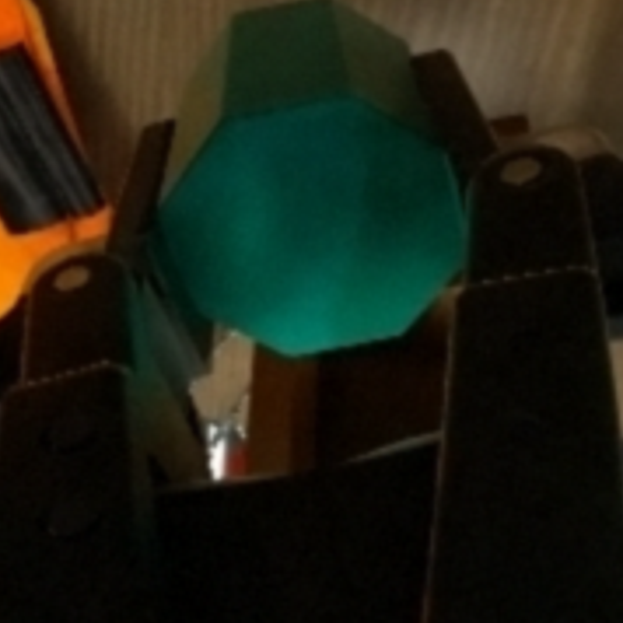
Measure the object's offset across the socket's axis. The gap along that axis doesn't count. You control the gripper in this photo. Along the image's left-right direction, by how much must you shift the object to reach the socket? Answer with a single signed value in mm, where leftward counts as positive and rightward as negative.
-5.6 mm
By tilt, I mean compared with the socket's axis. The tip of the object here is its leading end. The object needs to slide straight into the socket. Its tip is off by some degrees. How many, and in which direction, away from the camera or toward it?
14 degrees, toward the camera.
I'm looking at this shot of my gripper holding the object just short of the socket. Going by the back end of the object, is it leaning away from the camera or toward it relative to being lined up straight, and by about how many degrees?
Away from the camera, 14°
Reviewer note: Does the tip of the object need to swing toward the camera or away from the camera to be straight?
The tip needs to swing 14° away from the camera.
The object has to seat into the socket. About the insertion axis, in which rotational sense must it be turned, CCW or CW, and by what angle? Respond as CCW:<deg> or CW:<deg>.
CW:8
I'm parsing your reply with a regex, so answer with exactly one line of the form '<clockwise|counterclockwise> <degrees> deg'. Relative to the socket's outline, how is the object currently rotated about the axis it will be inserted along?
counterclockwise 8 deg
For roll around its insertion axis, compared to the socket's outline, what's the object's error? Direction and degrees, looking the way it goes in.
Counterclockwise 8°
